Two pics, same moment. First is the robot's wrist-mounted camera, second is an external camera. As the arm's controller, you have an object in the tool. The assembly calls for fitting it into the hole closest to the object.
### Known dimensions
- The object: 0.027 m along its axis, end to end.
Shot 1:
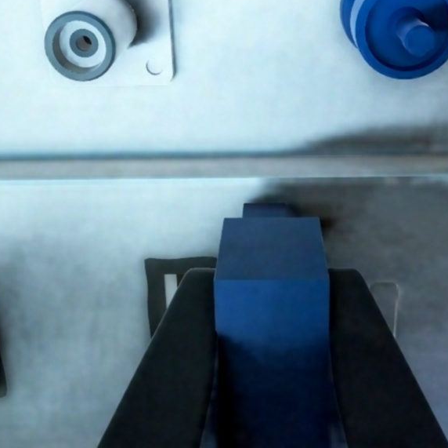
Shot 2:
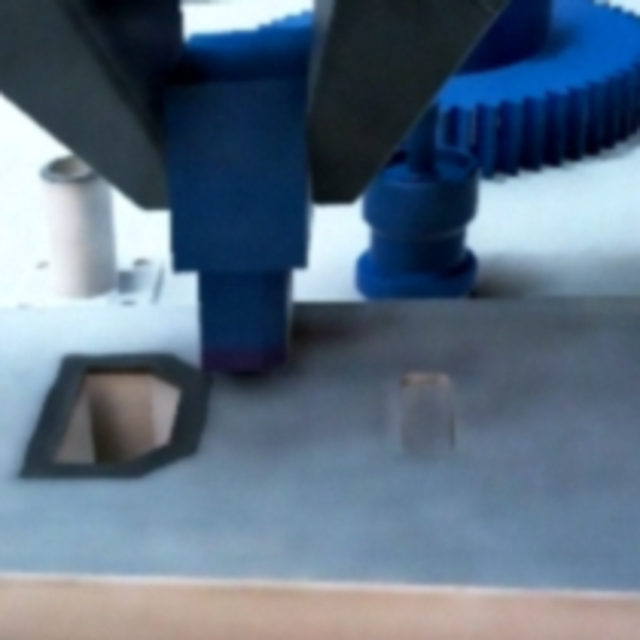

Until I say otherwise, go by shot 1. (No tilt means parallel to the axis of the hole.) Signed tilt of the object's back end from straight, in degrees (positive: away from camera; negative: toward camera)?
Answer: -4°
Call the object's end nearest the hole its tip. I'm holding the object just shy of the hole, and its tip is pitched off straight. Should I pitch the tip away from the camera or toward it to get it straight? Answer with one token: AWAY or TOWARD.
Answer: TOWARD
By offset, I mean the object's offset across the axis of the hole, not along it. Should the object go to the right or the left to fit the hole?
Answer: It should go to the left.
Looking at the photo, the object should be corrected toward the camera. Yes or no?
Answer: No
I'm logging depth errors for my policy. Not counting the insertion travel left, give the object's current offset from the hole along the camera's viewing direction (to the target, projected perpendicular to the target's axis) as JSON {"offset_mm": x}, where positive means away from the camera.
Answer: {"offset_mm": -13.6}
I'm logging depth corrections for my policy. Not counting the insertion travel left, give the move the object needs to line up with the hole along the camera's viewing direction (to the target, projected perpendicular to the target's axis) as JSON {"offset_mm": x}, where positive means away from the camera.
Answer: {"offset_mm": 13.6}
